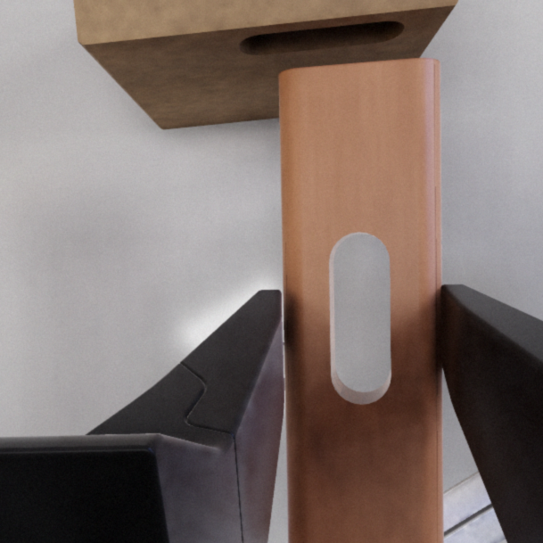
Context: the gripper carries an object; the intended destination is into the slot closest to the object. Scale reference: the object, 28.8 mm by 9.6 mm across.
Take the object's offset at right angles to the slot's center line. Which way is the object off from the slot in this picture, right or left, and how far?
Right, 6.1 mm
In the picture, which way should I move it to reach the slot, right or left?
left
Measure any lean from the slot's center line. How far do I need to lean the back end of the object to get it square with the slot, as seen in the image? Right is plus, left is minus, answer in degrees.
4.3°
